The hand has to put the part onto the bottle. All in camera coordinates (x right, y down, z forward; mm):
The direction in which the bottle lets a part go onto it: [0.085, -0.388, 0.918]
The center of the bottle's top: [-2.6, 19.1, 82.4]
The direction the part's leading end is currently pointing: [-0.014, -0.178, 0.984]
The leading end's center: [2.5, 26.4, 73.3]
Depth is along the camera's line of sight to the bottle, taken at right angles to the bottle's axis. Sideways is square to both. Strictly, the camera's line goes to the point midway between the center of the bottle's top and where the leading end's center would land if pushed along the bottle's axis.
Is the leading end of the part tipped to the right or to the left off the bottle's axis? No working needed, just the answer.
Left

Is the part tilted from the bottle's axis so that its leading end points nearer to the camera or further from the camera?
Further

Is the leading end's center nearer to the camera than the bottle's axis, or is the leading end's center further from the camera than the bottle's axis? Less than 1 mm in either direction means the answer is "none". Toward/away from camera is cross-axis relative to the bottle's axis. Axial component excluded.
Further

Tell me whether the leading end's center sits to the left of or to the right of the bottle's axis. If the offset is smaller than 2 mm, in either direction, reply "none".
Right
